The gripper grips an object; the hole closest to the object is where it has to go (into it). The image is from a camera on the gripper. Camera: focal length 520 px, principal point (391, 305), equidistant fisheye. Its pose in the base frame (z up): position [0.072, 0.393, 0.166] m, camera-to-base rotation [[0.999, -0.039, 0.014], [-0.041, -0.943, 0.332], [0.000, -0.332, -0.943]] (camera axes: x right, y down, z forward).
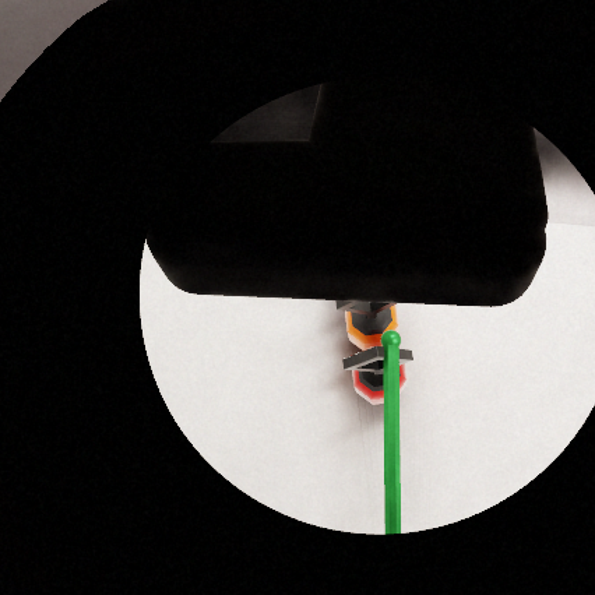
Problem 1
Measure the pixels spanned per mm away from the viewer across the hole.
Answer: 1.2
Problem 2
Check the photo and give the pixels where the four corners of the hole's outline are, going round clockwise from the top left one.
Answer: (349, 308), (369, 297), (391, 302), (371, 312)
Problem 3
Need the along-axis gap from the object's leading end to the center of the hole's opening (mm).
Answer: 10 mm
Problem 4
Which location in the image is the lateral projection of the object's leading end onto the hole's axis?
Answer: (375, 339)
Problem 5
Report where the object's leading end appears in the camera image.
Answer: (390, 330)
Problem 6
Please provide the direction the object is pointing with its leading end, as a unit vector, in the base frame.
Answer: [0.03, 1.00, 0.01]
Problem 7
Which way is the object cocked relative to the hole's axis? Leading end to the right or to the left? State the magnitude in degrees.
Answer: right, 8°
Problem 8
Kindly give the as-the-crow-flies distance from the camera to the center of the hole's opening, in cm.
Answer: 14.5 cm
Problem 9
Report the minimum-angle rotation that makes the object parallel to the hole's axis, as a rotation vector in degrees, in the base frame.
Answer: [-1, 0, 8]
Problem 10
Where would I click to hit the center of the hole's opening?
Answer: (370, 305)
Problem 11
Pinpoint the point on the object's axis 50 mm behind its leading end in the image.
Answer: (392, 525)
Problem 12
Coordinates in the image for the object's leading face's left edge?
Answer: (381, 330)
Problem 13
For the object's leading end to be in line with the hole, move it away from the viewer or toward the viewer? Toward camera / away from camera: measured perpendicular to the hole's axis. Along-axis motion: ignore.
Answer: away
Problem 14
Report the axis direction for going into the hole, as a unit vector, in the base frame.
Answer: [-0.10, 0.99, 0.00]
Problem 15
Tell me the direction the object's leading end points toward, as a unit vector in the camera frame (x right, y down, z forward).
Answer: [-0.01, -0.95, 0.32]
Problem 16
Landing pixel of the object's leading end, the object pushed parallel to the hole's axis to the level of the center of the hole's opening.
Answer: (385, 294)
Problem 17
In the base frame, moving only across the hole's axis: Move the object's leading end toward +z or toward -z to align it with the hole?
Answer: -z
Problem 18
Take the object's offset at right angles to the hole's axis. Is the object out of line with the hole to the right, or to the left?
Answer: right
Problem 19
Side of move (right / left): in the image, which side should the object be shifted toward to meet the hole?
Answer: Left
